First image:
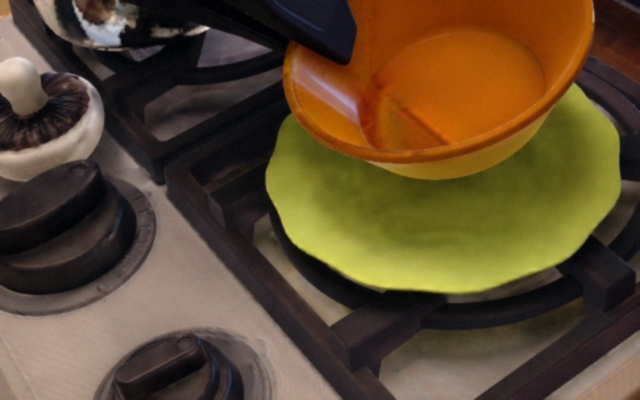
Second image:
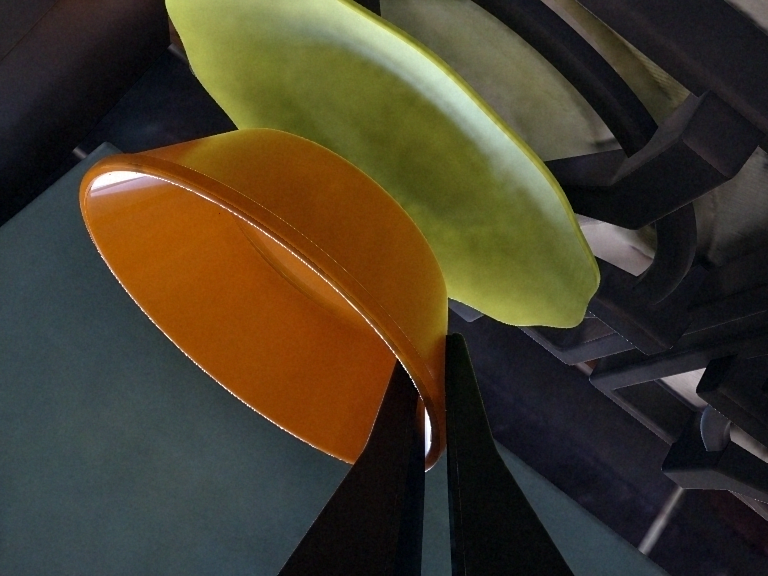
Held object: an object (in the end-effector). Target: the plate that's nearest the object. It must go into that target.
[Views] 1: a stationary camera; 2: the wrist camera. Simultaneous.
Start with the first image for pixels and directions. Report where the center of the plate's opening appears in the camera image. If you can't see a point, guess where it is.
(452, 153)

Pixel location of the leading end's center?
(451, 103)

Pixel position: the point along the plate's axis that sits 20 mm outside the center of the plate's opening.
(448, 98)

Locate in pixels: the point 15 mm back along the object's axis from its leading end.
(440, 64)

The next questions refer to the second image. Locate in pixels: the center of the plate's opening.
(369, 164)

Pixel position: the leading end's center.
(333, 233)

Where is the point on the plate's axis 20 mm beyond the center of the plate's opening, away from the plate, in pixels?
(307, 241)

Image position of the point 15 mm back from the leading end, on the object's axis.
(288, 288)

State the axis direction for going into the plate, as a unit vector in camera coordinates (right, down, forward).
[0.58, -0.76, 0.27]

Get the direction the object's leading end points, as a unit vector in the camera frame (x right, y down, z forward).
[0.54, -0.72, 0.45]

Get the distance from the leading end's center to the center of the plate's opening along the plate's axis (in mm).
14.6

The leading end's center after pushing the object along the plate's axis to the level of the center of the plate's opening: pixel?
(377, 178)

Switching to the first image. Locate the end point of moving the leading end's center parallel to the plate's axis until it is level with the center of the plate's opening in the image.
(454, 143)

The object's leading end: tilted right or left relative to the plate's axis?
Right

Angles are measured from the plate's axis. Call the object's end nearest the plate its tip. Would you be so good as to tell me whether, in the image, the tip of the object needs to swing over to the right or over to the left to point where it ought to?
It needs to swing 8.5° over to the left.

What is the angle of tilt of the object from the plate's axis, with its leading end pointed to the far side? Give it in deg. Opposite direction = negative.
6.3

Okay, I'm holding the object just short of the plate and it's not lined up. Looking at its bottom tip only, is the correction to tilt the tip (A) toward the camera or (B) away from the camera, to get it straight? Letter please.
A

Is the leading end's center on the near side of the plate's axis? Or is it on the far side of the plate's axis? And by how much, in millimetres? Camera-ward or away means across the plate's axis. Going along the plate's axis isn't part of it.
4.0 mm to the far side

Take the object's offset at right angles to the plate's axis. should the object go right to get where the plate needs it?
no
